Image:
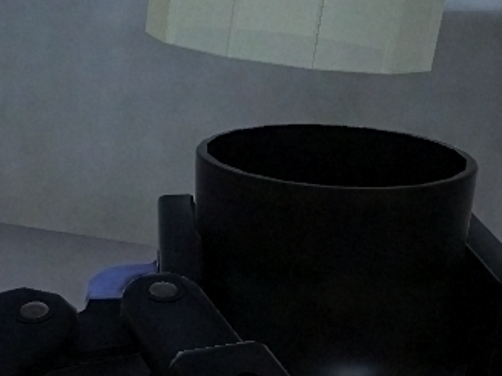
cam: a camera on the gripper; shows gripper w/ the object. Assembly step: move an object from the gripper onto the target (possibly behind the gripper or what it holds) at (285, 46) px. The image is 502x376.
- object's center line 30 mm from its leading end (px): [321, 310]

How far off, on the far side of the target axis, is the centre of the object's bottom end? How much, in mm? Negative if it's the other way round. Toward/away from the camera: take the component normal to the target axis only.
17.6

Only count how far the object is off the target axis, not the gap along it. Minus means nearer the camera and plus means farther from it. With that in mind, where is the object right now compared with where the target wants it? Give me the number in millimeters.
+17.6 mm
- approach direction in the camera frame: [0.10, -0.95, -0.28]

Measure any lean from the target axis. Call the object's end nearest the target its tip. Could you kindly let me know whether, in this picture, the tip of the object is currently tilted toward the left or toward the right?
The tip is tilted toward the left.

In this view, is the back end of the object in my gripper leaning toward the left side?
No
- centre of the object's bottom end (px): [332, 150]
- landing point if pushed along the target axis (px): [351, 42]
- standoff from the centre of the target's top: 18.6 mm
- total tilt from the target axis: 6.0°
